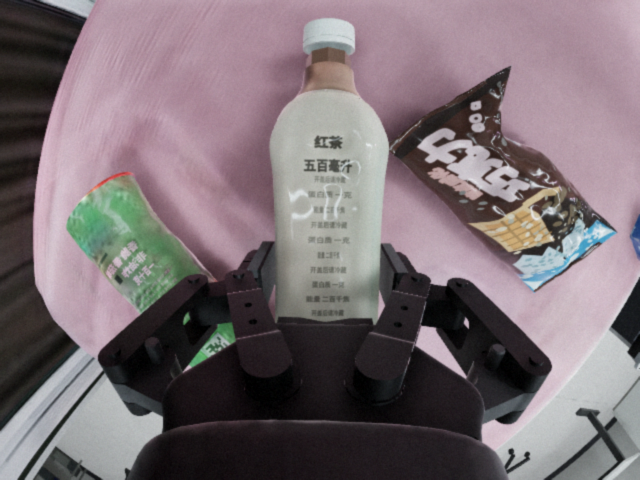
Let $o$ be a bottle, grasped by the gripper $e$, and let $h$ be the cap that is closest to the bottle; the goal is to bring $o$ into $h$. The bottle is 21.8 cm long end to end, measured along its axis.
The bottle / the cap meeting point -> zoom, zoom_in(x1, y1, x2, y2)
zoom_in(250, 0, 460, 210)
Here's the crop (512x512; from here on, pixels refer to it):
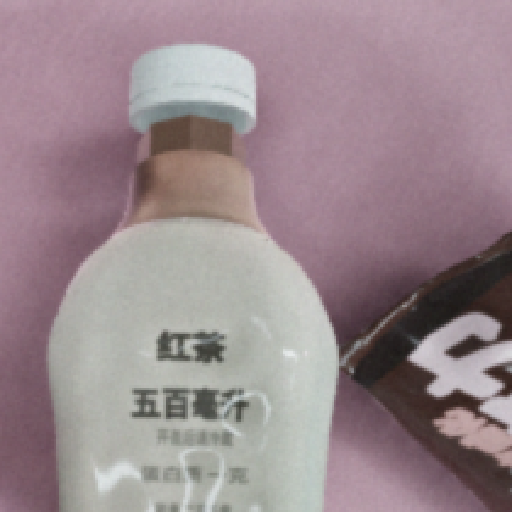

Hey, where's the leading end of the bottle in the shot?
(191, 143)

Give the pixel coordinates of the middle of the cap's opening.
(192, 122)

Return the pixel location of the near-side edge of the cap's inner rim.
(192, 102)

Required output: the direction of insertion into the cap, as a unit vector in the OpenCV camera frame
[0.01, -0.95, -0.30]

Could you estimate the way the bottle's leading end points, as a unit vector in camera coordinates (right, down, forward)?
[0.01, -1.00, -0.07]

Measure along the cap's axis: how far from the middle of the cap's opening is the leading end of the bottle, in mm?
7.1 mm

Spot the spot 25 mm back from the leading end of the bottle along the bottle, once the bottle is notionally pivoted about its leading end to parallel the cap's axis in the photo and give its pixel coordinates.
(190, 239)

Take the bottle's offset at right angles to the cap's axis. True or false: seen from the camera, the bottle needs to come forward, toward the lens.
False

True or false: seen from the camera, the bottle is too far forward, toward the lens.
True

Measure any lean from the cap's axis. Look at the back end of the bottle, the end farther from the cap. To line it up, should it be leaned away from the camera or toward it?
Away

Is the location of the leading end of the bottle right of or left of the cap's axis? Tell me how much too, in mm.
0.2 mm left
